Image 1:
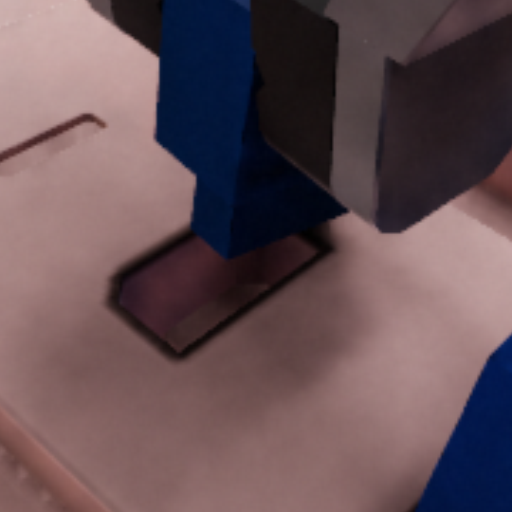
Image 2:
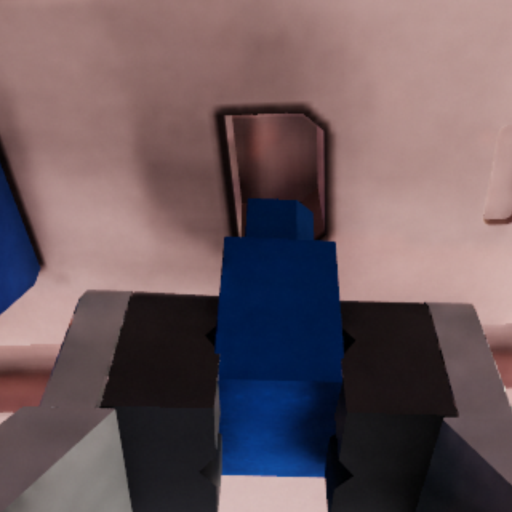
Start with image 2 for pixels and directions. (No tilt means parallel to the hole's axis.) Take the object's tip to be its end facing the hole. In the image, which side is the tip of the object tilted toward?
Right
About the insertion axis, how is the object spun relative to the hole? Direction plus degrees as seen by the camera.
CW 5°
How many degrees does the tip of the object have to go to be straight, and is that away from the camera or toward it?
10°, away from the camera
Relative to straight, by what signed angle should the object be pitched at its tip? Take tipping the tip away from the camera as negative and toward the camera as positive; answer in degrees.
-10°
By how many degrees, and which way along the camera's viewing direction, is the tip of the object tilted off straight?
10° toward the camera
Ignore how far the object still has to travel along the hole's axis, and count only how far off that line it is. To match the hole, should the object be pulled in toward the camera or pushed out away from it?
Pulled in
